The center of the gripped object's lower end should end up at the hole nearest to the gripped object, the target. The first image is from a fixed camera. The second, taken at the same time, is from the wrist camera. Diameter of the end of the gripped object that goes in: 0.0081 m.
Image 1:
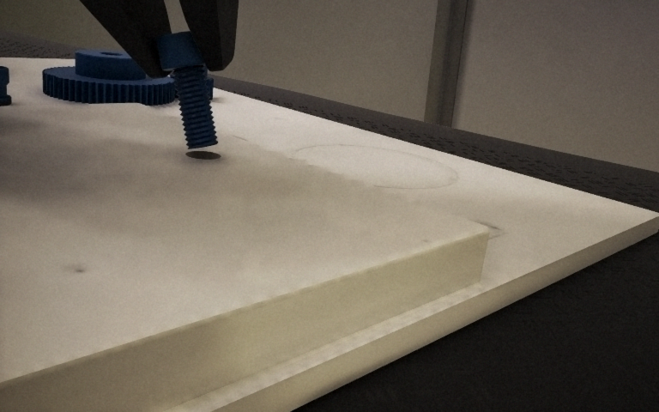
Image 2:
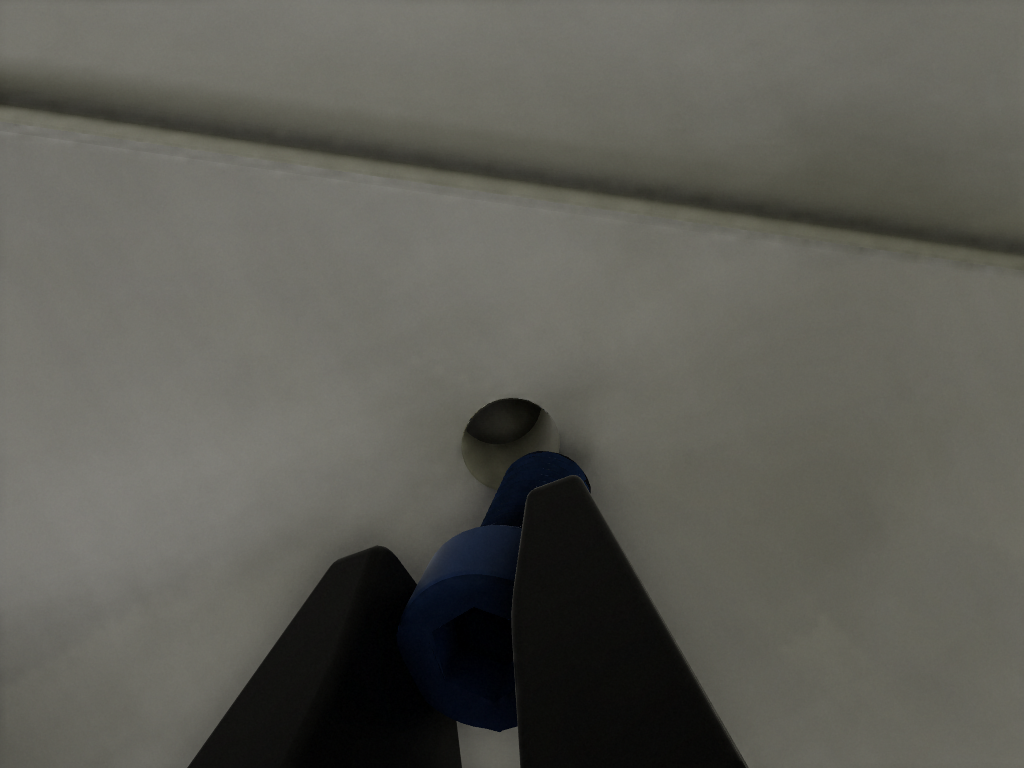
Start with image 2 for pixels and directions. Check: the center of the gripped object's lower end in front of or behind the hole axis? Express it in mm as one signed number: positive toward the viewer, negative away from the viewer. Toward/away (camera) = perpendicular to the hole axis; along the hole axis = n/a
-4.0
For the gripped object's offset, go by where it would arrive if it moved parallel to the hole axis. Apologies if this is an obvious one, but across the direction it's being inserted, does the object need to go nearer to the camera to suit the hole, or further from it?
nearer
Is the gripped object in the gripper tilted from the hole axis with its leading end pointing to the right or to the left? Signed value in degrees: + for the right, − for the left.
16
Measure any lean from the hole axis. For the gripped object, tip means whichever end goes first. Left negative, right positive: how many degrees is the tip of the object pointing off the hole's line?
16°
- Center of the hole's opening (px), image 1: [203, 154]
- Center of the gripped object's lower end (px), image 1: [202, 146]
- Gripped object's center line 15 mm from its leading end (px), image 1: [191, 87]
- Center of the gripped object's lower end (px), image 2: [546, 489]
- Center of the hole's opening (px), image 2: [510, 445]
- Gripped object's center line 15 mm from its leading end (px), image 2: [517, 566]
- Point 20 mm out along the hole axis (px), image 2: [535, 529]
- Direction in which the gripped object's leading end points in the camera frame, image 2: [0.18, -0.33, 0.93]
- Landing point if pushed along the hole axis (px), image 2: [542, 477]
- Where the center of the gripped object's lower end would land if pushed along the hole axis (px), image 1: [202, 158]
